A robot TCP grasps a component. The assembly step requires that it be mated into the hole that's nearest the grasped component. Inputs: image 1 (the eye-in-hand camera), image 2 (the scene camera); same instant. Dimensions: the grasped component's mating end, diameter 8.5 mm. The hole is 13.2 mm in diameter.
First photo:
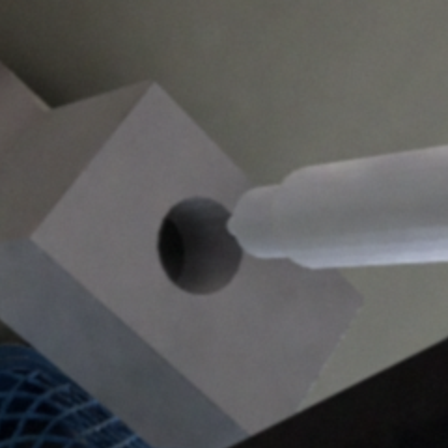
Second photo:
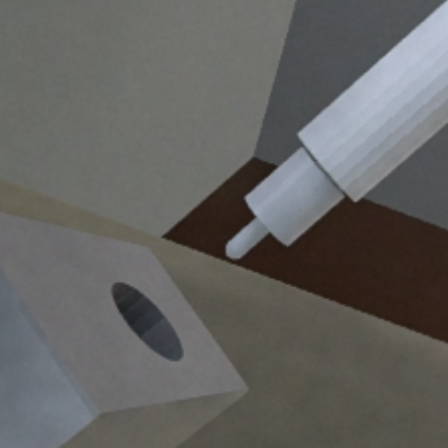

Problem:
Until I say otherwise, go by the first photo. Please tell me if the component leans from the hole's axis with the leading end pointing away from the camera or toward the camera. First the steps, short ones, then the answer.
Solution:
Leading end at (231, 226)
30 mm back along its center line: (377, 210)
If it were straight, that would be at (385, 204)
The difference has a component of 8.7 px toward the camera
At about 6.97 px/mm, that's 8.7 / 6.97 = 1.2 mm
Its back end leans asin(1.2 / 30) = 2° that way, so its leading end points away from the camera
So: away
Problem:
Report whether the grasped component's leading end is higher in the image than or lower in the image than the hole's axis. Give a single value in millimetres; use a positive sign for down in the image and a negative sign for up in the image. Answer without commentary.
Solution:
-2.0
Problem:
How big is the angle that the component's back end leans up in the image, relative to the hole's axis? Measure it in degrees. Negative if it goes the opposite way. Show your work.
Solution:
Leading end at (231, 226)
30 mm back along its center line: (377, 210)
If it were straight, that would be at (385, 204)
The difference has a component of 5.6 px down in the image
At about 9.14 px/mm, that's 5.6 / 9.14 = 0.6 mm
Its back end leans asin(0.6 / 30) = 1° that way, so its leading end points up in the image
So: -1
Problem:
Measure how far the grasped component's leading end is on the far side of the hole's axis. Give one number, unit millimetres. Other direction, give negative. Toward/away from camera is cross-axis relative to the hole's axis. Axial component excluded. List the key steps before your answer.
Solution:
The first photo: leading end at (231, 226), hole at (201, 245)
The second photo: leading end at (228, 255), hole at (148, 321)
Let g be the gap along the axis, d the offset away from the first photo's camera, and s the offset downward in the first photo
s ≈ -2.0 mm
In the first photo it looks 4.1 mm out along the axis: 0.54 g + 0.84 d + 0.01 s = 4.1
In the second photo it looks 13.8 mm out along the axis: 0.94 g - 0.29 d - 0.17 s = 13.8
Solving: g = 13.2 mm, d = -3.6 mm
So: -3.6
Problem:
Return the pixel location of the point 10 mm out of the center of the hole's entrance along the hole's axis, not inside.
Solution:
(243, 240)
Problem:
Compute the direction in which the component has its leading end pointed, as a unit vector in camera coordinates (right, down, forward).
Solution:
[-0.67, 0.05, 0.75]
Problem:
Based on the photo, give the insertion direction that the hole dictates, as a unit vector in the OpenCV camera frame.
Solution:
[-0.69, 0.07, 0.72]
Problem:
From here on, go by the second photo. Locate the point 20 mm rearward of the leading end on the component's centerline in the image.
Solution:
(338, 158)
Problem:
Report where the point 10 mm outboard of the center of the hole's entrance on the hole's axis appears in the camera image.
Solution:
(204, 275)
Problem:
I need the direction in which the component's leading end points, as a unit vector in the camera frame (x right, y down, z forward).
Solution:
[-0.76, 0.63, 0.14]
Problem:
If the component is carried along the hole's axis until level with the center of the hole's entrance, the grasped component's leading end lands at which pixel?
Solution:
(155, 314)
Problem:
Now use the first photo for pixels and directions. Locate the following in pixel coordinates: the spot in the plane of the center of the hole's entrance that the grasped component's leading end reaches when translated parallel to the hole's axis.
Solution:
(175, 234)
